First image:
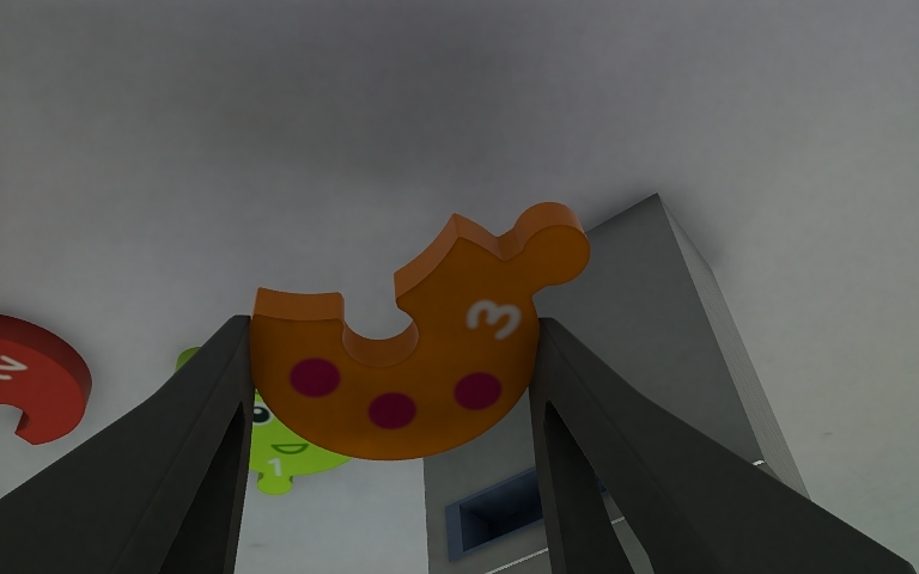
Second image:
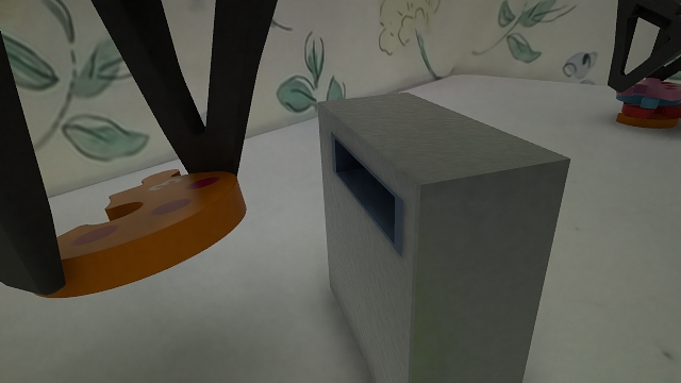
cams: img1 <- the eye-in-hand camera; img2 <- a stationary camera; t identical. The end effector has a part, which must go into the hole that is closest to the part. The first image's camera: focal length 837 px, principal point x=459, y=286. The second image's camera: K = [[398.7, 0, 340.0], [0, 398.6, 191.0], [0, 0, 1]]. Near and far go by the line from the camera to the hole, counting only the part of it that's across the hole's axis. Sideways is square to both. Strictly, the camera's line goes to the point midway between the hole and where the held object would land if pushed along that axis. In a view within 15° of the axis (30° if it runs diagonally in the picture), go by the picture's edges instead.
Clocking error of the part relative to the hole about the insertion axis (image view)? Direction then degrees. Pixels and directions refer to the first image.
CCW 8 deg

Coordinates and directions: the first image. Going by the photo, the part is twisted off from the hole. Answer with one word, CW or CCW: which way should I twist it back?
CW

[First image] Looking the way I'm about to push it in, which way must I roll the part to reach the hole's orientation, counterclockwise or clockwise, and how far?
Clockwise, 8°.

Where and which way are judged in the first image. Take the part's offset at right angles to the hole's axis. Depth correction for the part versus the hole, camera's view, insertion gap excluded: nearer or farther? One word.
farther

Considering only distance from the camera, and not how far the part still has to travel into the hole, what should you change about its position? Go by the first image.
Move it farther from the camera

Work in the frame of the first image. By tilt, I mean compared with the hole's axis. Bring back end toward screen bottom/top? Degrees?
Toward screen bottom, 9°

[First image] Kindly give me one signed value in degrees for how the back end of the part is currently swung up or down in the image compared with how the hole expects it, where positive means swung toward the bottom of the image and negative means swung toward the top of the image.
-9°

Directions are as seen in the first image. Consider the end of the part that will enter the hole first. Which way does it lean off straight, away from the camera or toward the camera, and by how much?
Toward the camera, 4°

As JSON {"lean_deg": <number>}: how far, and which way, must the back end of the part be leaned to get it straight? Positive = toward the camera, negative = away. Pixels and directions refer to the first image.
{"lean_deg": 4}
